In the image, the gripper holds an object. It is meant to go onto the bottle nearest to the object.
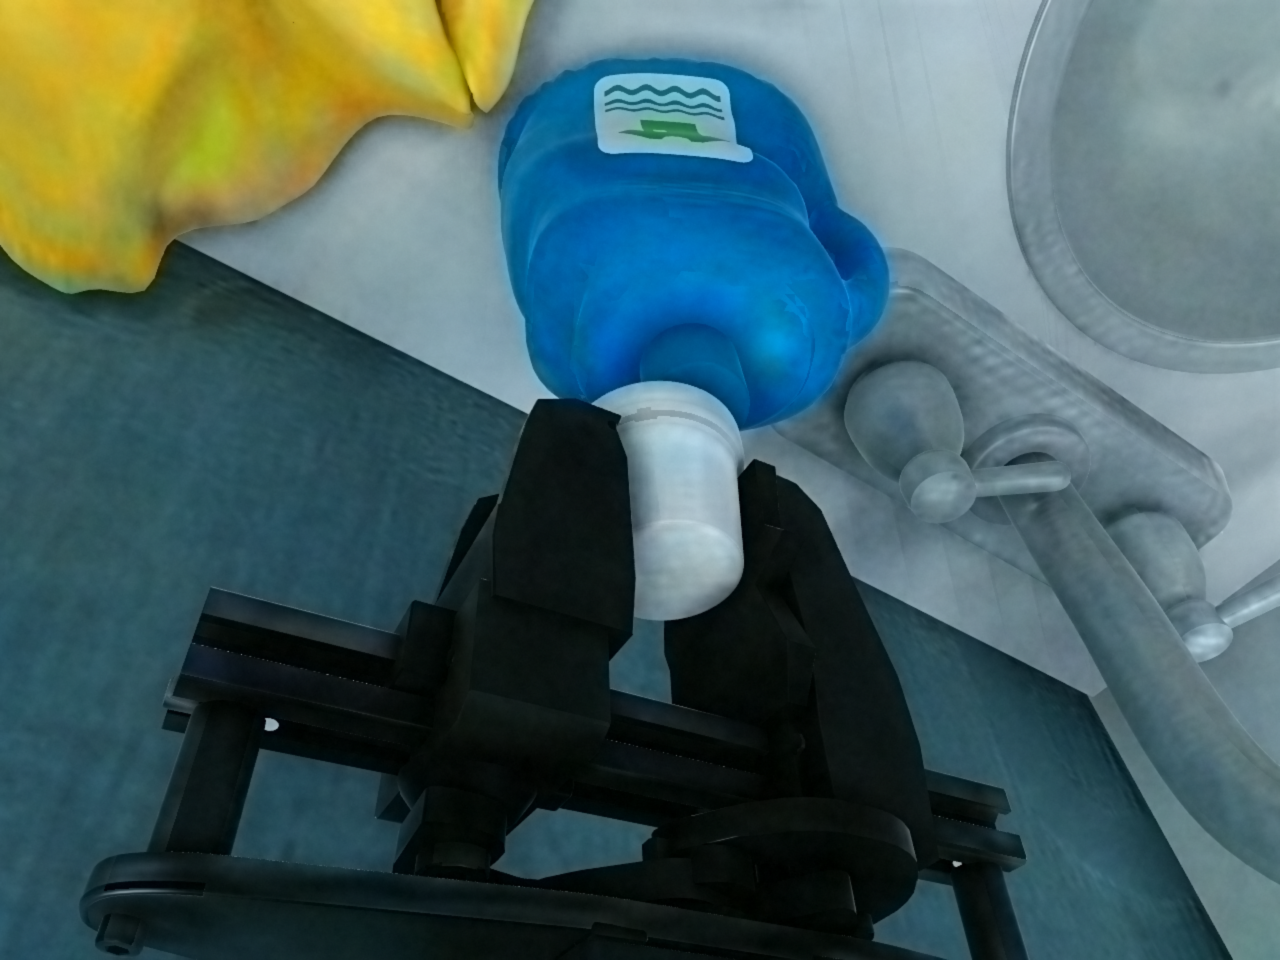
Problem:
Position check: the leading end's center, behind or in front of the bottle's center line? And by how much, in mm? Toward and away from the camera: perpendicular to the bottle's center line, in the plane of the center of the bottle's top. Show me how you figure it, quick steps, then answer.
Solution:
Leading end at [652, 448], bottle at [697, 409]
Gap along the axis ≈ 4.8 mm
Pushed straight on, it lands at [650, 429]
Its miss has a component of 12.5 px away from the viewer
Scale that way ≈ 5.73 px/mm
Offset = 12.5 / 5.73 = 2.2 mm
=> Behind, 2.2 mm

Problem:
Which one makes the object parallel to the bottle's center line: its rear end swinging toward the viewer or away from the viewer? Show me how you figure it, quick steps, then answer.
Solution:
If it were straight, the object would be seen about 35° from end-on
It's seen about 42° from end-on
Its rear end leans 42 - 35 = 7° away from the viewer, so its leading end points toward the viewer
=> Toward

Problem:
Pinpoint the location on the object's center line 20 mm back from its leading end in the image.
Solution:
[666, 552]

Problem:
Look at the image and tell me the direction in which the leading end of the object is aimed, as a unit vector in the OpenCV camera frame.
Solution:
[-0.08, -0.69, 0.72]

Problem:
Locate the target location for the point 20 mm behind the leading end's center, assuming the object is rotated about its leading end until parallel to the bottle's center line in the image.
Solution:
[663, 538]

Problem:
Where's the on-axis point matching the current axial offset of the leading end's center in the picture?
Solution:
[701, 427]
